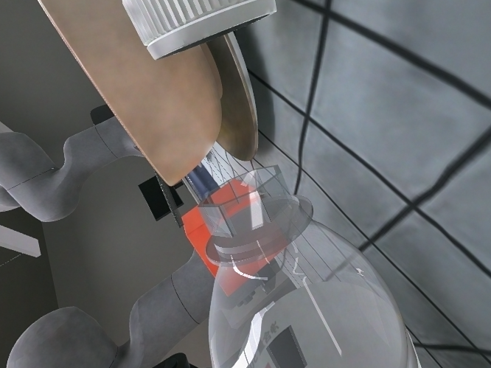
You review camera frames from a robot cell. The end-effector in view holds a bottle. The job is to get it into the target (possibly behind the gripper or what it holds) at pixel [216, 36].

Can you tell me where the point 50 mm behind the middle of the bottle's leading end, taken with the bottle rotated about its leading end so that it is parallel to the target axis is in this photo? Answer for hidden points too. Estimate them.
(294, 291)

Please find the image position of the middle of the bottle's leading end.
(240, 184)

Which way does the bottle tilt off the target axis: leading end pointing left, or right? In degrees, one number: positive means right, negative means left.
1.2

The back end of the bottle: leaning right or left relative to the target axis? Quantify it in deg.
Left, 1.2 degrees

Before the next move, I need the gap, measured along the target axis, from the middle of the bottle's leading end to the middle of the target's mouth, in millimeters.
34.7 mm

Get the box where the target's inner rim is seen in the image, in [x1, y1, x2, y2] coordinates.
[161, 14, 269, 57]

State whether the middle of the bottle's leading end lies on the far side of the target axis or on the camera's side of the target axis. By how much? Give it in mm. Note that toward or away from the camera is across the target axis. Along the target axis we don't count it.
Unclear from this view: probably between 12.0 mm to the camera's side and 0.0 mm. I'd look again from closer, or from another side.

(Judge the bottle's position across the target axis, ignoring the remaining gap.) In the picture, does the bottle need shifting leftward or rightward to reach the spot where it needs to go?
It needs shifting rightward.

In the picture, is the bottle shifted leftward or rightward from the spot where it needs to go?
It's shifted leftward.

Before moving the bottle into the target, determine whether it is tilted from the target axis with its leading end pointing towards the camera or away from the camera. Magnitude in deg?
Away, 16.0 degrees

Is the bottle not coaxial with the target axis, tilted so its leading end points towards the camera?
No

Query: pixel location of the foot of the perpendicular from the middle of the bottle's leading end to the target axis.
(268, 161)

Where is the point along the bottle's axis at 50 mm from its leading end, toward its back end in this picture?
(305, 328)
